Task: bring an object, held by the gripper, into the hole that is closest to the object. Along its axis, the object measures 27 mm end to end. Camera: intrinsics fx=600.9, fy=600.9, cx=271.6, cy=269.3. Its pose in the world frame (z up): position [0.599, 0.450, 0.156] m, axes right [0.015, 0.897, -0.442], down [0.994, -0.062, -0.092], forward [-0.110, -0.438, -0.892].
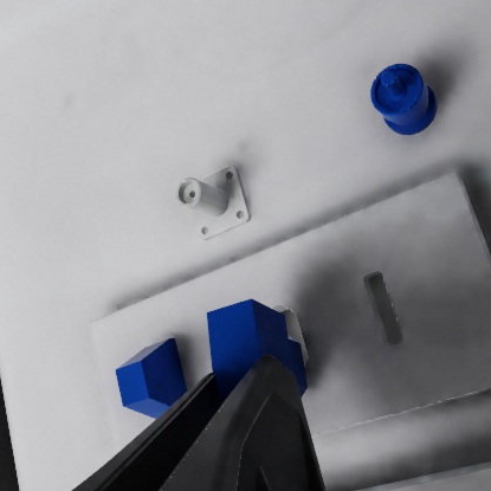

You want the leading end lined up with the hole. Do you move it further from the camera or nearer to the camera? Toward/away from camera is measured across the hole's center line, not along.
Further
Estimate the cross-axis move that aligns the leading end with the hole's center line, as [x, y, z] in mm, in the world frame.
[-7.0, -2.1, 0.0]
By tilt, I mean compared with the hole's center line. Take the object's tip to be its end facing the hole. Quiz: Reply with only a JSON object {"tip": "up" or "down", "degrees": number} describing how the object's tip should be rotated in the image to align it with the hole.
{"tip": "up", "degrees": 11}
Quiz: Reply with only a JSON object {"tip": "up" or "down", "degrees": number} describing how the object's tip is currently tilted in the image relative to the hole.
{"tip": "down", "degrees": 11}
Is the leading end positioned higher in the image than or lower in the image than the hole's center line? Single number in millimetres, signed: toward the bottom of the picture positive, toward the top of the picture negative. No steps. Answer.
+7
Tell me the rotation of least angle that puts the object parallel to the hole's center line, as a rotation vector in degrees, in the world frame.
[-2, 11, 0]
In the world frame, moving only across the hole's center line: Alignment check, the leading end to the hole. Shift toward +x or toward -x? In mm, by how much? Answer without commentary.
-x, 7 mm
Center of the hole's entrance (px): (284, 340)
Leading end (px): (289, 369)
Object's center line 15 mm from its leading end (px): (260, 360)
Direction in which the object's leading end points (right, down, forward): [0.46, 0.28, 0.84]
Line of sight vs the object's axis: 27°
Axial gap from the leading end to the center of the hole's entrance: 2 mm
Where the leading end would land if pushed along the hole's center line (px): (293, 368)
